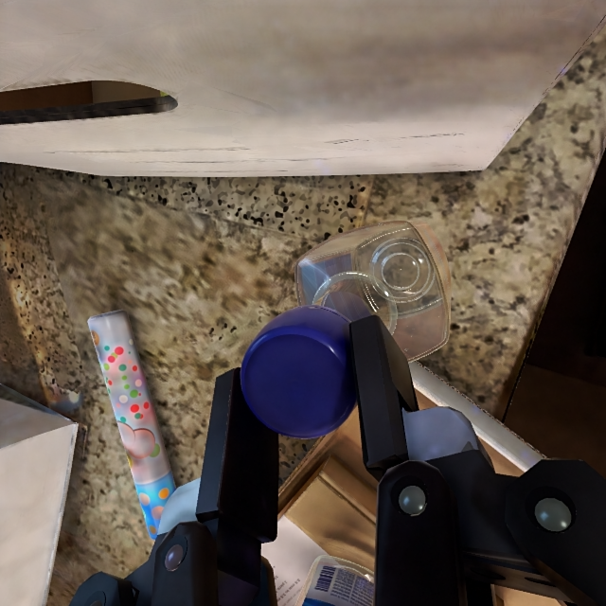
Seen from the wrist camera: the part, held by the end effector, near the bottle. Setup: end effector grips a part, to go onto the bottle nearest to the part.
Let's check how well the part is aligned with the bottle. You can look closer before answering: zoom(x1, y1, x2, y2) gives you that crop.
zoom(220, 230, 420, 430)
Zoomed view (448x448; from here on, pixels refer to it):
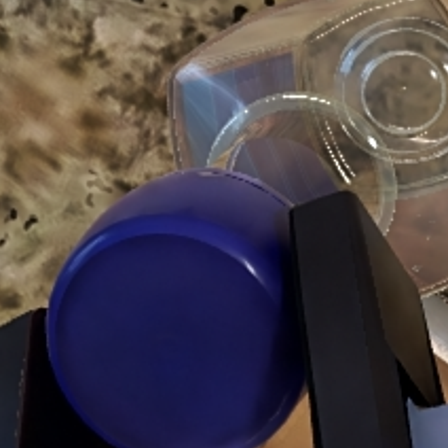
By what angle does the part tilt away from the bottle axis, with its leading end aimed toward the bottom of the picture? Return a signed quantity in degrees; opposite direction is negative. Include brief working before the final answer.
Leading end at (212,280)
20 mm back along its center line: (173,343)
If it were straight, that would be at (156,334)
The difference has a component of 7.6 px toward the bottom of the picture
At about 8.92 px/mm, that's 7.6 / 8.92 = 0.9 mm
Its back end leans asin(0.9 / 20) = 3° that way, so its leading end points toward the top of the picture
Final answer: -3
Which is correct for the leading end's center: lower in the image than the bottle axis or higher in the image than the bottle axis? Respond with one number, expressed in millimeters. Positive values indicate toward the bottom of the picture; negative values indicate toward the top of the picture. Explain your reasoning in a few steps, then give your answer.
Leading end at (212,280), bottle at (270,213)
Gap along the axis ≈ 23.2 mm
Pushed straight on, it lands at (259,236)
Its miss has a component of 23.5 px toward the bottom of the picture
Scale that way ≈ 6.6 px/mm
Offset = 23.5 / 6.6 = 3.6 mm
Final answer: 3.6
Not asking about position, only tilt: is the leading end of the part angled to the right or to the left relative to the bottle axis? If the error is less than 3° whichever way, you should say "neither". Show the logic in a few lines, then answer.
Leading end at (212,280)
20 mm back along its center line: (173,343)
If it were straight, that would be at (156,334)
The difference has a component of 16.3 px to the right
At about 8.84 px/mm, that's 16.3 / 8.84 = 1.8 mm
Its back end leans asin(1.8 / 20) = 5° that way, so its leading end points to the left
Final answer: left
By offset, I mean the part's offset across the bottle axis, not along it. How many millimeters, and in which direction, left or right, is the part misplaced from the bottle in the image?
1.7 mm, left
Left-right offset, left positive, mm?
1.7 mm
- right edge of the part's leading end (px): (331,289)
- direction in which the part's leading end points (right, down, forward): [0.24, -0.22, 0.95]
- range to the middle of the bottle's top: 14.3 cm
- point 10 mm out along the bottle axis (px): (252,229)
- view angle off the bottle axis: 19°
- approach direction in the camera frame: [0.32, -0.17, 0.93]
